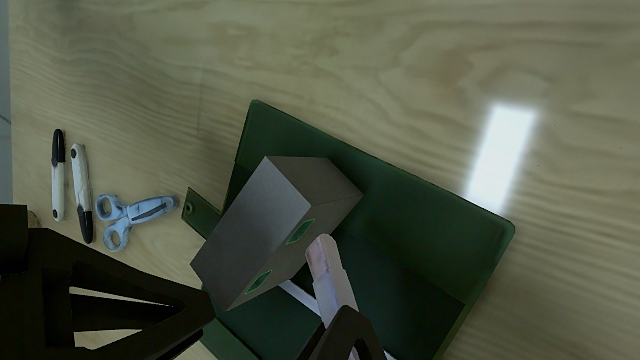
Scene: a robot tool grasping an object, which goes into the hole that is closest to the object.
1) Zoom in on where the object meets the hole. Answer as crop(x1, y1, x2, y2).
crop(260, 210, 410, 360)
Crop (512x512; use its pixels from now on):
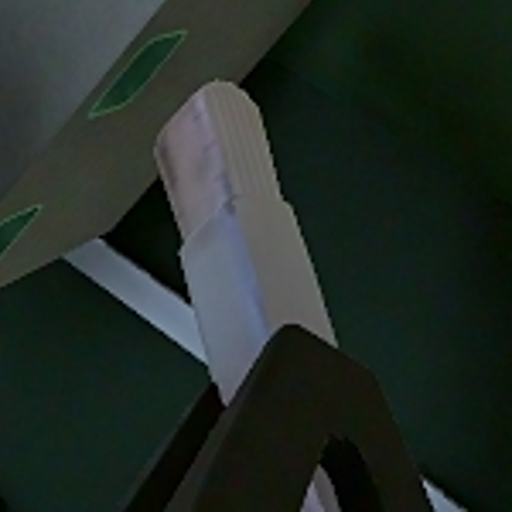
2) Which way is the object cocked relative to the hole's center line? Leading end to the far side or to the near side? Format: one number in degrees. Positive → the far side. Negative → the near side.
23
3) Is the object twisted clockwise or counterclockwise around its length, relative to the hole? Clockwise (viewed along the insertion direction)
counterclockwise
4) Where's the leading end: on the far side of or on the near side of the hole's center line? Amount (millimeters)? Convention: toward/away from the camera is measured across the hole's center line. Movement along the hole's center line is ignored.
far side, 0.7 mm
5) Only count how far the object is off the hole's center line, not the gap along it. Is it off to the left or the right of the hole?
right
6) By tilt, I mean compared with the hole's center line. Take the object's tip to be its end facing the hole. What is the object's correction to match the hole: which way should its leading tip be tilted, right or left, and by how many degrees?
Left, 22 degrees
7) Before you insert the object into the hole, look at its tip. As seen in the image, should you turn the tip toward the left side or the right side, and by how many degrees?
The left side, 22 degrees
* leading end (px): [199, 107]
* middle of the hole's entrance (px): [138, 73]
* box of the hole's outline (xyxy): [87, 31, 187, 116]
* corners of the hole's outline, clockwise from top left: [147, 43], [187, 31], [129, 101], [87, 116]
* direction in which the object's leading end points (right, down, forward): [-0.24, -0.71, 0.66]
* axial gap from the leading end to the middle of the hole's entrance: 10.0 mm
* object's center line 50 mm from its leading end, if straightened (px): [442, 379]
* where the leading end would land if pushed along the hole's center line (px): [155, 59]
